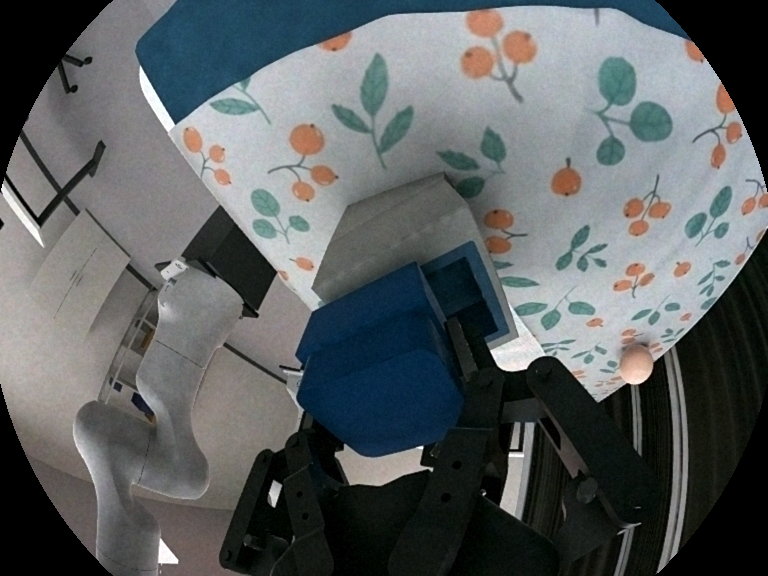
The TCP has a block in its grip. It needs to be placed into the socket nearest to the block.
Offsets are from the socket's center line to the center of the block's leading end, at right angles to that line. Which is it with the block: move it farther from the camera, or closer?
Move it farther from the camera, 7.0 mm.

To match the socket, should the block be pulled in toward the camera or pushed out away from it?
Pushed out

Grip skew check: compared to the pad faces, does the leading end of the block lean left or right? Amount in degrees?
Right, 1°

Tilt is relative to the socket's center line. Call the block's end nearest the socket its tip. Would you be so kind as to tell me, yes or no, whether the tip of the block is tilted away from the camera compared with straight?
Yes

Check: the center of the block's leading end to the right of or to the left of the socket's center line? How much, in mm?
Left, 28.4 mm

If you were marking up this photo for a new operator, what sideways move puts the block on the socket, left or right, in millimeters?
Right, 28.4 mm

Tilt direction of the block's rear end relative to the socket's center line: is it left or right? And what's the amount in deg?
Right, 1°

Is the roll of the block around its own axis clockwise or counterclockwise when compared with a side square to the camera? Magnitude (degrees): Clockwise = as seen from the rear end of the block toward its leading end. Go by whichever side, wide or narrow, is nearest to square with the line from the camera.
Counterclockwise, 27°

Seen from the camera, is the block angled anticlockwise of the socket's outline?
No

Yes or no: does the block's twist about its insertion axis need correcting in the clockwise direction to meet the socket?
No
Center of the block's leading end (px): (389, 330)
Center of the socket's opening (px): (436, 320)
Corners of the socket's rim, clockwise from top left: (362, 306), (466, 255), (498, 330), (413, 366)
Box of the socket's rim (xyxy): [362, 255, 498, 366]
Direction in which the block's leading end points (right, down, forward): [0.00, -0.46, 0.89]
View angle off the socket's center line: 43°
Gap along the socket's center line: 10.8 mm
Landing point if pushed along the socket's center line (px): (388, 318)
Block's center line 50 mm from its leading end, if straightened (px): (390, 408)
